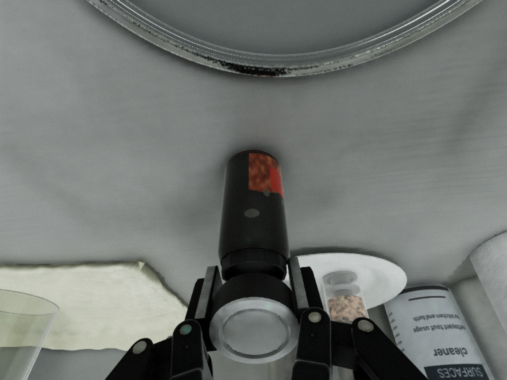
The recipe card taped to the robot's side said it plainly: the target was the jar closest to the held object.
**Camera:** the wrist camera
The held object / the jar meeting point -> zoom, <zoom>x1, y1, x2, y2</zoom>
<zoom>190, 220, 340, 370</zoom>
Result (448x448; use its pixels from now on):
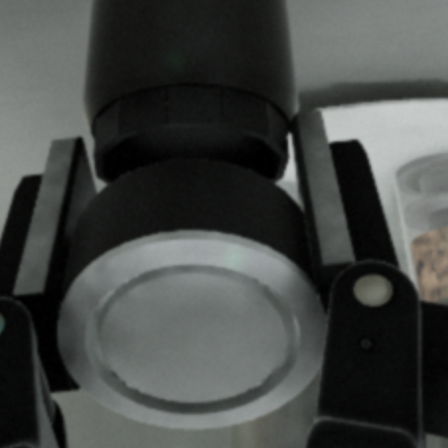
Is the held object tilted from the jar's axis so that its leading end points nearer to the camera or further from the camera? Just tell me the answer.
further
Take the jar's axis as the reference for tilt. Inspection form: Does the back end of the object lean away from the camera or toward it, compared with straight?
The back end leans 25° toward the camera.
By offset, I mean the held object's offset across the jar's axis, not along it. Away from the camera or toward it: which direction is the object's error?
Away from the camera.
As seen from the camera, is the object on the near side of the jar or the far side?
far
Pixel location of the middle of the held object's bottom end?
(192, 253)
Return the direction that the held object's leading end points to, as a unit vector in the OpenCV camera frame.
[0.00, -0.40, 0.92]
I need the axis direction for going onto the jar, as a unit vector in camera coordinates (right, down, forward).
[-0.01, -0.75, 0.66]
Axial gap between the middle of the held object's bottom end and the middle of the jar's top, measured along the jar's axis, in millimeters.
14.6 mm
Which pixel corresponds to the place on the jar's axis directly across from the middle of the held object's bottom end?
(191, 250)
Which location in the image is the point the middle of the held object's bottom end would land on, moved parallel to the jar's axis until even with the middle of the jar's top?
(191, 170)
